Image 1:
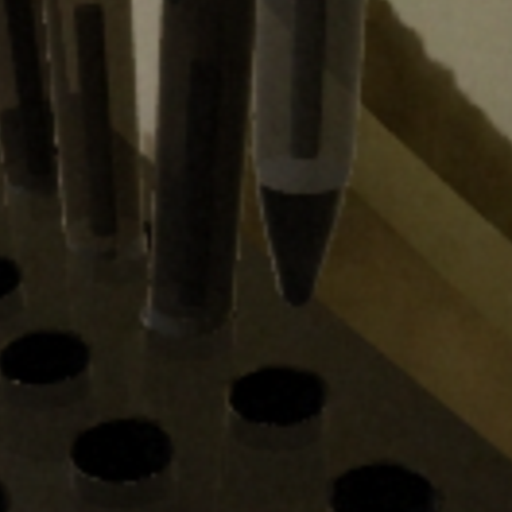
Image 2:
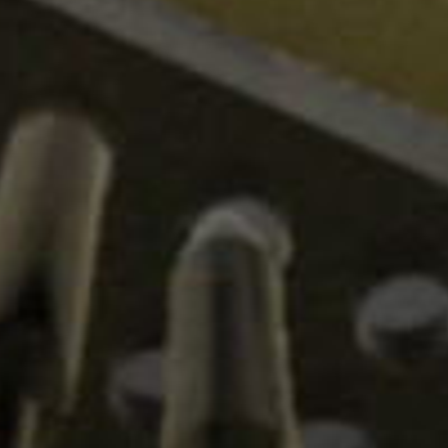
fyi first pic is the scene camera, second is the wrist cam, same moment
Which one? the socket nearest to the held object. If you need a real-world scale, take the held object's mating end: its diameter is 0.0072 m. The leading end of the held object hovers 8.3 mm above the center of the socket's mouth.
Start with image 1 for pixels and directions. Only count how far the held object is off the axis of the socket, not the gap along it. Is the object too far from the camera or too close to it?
Too far from the camera, by 6.0 mm.
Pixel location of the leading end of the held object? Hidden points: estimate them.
(296, 301)
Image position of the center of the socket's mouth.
(277, 394)
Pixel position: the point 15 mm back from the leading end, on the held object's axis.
(302, 173)
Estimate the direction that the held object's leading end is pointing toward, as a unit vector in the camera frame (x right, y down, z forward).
[0.03, 0.77, 0.64]
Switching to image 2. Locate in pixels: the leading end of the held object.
(223, 224)
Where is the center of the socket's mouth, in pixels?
(237, 248)
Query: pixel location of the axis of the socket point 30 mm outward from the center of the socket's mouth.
(247, 371)
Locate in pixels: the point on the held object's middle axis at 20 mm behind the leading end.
(225, 302)
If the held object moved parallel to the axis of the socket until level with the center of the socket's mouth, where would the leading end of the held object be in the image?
(221, 194)
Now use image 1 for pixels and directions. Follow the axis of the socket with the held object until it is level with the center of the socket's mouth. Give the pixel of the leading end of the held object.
(293, 364)
